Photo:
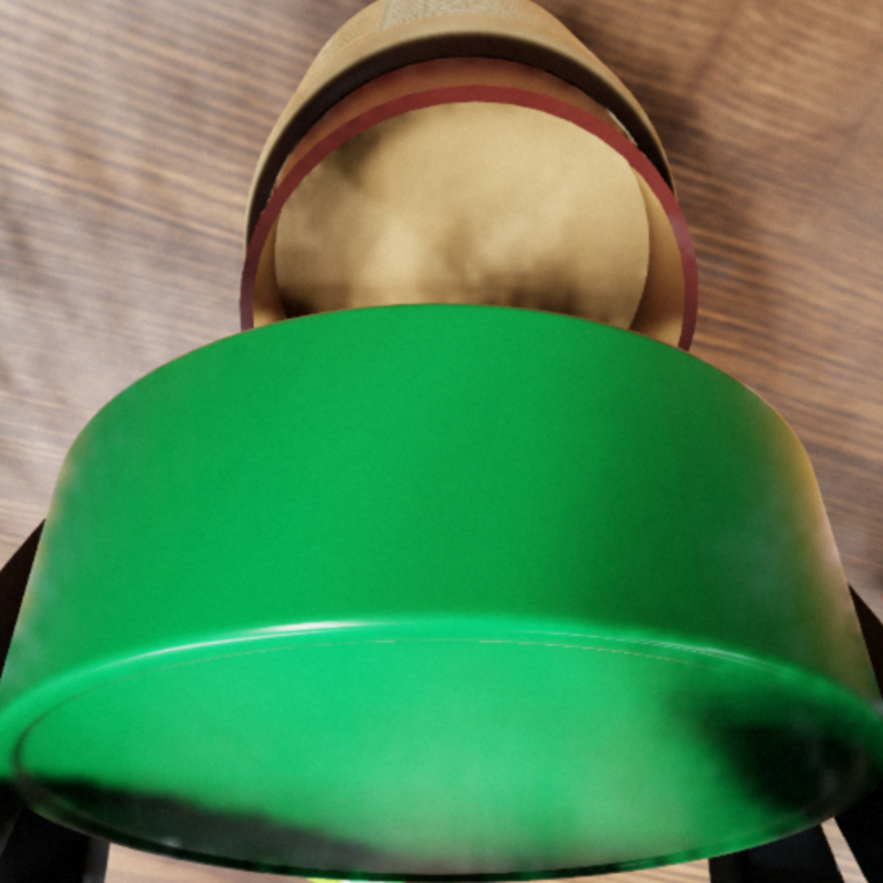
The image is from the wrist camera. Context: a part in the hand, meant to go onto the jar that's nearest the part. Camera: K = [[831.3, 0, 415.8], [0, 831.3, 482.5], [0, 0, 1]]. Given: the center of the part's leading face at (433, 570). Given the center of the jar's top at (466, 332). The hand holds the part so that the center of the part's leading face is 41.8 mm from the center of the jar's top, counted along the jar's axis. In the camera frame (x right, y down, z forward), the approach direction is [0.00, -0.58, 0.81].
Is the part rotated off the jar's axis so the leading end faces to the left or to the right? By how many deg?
right, 2°

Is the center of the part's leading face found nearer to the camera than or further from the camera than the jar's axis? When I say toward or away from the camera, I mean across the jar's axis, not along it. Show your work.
Leading end at (433, 570), jar at (466, 332)
Gap along the axis ≈ 41.8 mm
Pushed straight on, it lands at (427, 360)
Its miss has a component of 25.1 px further from the camera
Scale that way ≈ 6.89 px/mm
Offset = 25.1 / 6.89 = 3.6 mm
Answer: further

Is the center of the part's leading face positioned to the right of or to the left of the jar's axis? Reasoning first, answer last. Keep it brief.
Leading end at (433, 570), jar at (466, 332)
Gap along the axis ≈ 41.8 mm
Pushed straight on, it lands at (427, 360)
Its miss has a component of 40.8 px to the left
Scale that way ≈ 7.61 px/mm
Offset = 40.8 / 7.61 = 5.4 mm
Answer: left

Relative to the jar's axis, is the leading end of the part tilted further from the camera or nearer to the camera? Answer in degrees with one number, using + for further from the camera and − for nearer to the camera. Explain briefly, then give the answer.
Leading end at (433, 570)
20 mm back along its center line: (434, 794)
If it were straight, that would be at (437, 755)
The difference has a component of 52.2 px further from the camera
At about 8.06 px/mm, that's 52.2 / 8.06 = 6.5 mm
Its back end leans asin(6.5 / 20) = 19° that way, so its leading end points nearer to the camera
Answer: -19

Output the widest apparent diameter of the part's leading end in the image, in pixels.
762 px

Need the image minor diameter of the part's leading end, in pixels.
396 px

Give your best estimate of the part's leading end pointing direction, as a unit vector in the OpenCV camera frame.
[0.01, -0.82, 0.58]

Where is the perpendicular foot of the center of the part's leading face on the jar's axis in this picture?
(490, 536)

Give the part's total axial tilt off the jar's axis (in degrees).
19°
